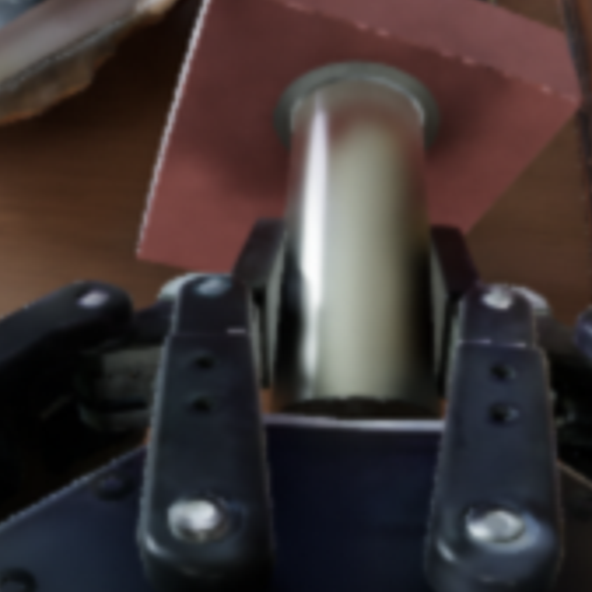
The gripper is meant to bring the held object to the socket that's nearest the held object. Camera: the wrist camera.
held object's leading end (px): (357, 128)
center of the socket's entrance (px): (356, 123)
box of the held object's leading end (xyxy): [293, 79, 422, 171]
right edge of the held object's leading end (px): (422, 129)
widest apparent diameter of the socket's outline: 133 px
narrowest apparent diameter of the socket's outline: 91 px
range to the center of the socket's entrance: 17.7 cm
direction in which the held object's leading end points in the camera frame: [-0.01, -0.80, 0.60]
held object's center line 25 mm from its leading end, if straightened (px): (358, 210)
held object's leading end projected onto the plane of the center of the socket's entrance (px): (357, 123)
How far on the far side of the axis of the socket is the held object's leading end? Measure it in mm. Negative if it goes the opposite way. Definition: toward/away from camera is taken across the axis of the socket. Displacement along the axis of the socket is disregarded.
0
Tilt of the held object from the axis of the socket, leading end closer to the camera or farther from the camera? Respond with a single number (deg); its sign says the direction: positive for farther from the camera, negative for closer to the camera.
2.4
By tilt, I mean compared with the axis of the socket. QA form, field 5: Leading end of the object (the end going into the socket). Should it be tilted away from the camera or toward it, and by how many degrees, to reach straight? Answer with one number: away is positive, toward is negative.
-2.4°
